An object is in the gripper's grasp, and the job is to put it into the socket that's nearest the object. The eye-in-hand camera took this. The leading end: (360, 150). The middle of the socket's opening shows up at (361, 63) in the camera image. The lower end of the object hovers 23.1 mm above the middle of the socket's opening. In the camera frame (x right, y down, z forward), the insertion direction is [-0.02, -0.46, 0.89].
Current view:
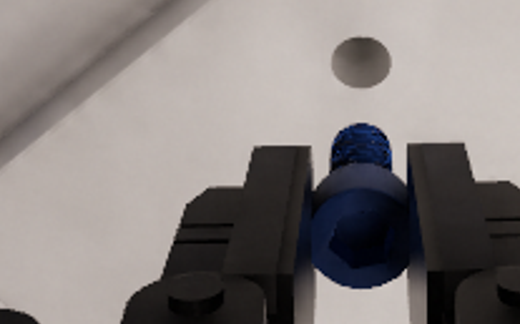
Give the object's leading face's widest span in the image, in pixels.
61
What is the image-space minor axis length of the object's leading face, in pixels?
56
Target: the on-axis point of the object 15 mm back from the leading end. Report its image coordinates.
(359, 194)
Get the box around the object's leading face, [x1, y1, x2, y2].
[330, 121, 391, 178]
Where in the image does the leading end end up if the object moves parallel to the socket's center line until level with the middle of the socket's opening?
(361, 64)
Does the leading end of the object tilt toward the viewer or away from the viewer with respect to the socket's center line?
Away
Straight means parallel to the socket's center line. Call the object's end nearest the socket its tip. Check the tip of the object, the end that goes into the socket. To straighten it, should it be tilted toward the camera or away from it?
Toward the camera
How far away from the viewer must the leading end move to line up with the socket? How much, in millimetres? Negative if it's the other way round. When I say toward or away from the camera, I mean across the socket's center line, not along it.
-0.2
